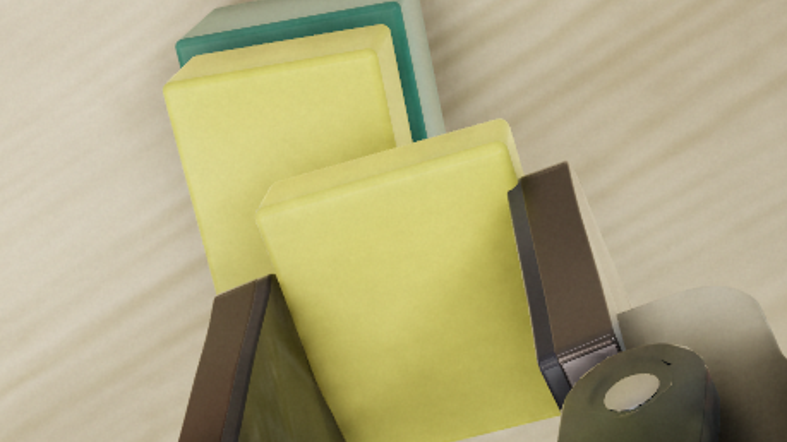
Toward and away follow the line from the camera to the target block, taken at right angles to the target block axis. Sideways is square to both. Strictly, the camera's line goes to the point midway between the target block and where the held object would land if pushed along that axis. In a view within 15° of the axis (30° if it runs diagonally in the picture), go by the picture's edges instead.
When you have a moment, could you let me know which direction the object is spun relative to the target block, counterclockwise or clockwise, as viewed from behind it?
Counterclockwise
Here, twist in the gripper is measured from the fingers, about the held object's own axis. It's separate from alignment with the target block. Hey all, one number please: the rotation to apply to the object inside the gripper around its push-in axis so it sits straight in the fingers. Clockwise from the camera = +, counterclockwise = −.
-6°
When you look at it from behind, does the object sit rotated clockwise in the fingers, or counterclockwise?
clockwise
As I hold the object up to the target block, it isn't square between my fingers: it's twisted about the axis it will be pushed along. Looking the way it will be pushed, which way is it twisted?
Clockwise
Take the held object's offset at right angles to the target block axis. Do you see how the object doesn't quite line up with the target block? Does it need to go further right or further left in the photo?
It needs to go further left.
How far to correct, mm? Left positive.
19.0 mm
